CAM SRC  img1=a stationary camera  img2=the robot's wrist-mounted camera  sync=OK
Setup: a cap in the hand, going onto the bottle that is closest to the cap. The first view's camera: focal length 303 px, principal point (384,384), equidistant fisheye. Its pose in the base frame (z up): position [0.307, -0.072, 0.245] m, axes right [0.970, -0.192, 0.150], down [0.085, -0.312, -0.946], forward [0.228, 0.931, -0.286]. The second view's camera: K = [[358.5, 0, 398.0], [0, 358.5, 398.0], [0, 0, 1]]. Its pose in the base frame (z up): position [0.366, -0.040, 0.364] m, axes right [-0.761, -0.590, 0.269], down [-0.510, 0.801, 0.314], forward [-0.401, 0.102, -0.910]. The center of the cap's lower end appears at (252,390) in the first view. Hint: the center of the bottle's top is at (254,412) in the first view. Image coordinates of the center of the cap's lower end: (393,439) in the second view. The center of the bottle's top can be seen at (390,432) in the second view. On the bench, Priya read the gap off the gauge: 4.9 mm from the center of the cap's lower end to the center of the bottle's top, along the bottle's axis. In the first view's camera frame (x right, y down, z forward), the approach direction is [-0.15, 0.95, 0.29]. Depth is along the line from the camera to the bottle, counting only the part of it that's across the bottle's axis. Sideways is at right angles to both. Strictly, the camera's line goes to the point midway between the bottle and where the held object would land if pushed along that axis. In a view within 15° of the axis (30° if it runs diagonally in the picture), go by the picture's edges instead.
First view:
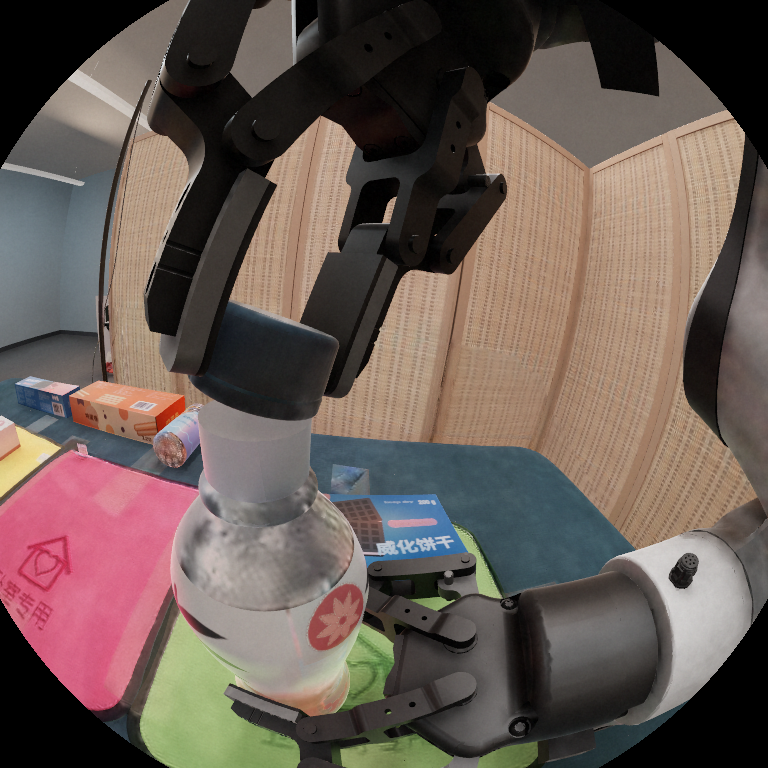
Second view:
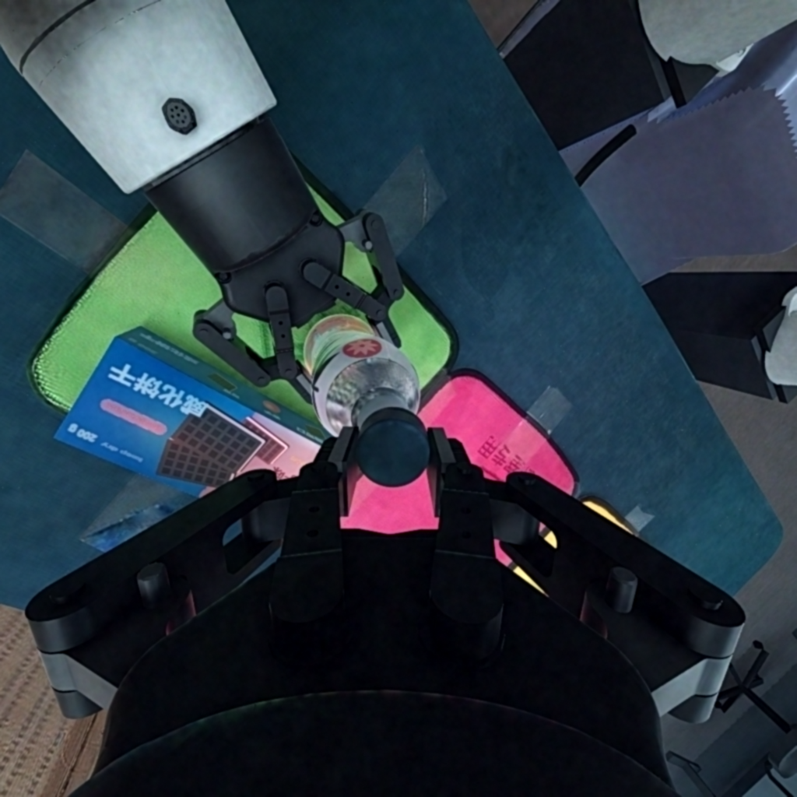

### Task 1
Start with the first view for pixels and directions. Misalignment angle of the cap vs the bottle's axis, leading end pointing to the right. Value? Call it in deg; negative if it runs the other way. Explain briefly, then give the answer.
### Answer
Leading end at (252,390)
10 mm back along its center line: (265,349)
If it were straight, that would be at (254,347)
The difference has a component of 11.9 px to the right
At about 4.41 px/mm, that's 11.9 / 4.41 = 2.7 mm
Its tail end leans asin(2.7 / 10) = 16° that way, so its leading end points to the left
Answer: -16
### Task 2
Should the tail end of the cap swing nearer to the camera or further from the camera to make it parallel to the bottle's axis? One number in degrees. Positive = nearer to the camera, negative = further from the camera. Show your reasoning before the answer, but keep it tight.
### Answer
If it were straight, the cap would be seen about 70° from end-on
It's seen about 74° from end-on
Its tail end leans 74 - 70 = 4° further from the camera, so its leading end points nearer to the camera
Answer: +4
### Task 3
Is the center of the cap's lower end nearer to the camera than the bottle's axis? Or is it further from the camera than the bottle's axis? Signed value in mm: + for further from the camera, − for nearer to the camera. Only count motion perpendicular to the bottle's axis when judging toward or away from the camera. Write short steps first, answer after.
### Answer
The first view: leading end at (252,390), bottle at (254,412)
The second view: leading end at (393,439), bottle at (390,432)
Let g be the gap along the axis, d the offset away from the first view's camera, and s the offset to the right in the first view
s ≈ -0.5 mm
In the first view it looks 5.0 mm out along the axis: 0.91 g + 0.41 d = 5.0
In the second view it looks -0.9 mm across the axis (right is positive): -0.81 d - 0.58 s = -0.9
Solving: g = 4.8 mm, d = 1.5 mm
Answer: +1.5
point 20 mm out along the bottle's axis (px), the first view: (257,325)
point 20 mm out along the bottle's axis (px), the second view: (402,451)
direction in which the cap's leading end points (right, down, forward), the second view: [0.00, -0.26, 0.97]
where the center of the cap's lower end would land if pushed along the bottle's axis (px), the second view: (390,435)
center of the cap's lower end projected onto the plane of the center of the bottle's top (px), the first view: (252,410)
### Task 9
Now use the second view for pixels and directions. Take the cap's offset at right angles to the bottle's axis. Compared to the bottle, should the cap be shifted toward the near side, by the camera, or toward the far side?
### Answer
Toward the near side, 1.2 mm.
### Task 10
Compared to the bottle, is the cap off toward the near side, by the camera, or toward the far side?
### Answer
Toward the far side, 1.2 mm.
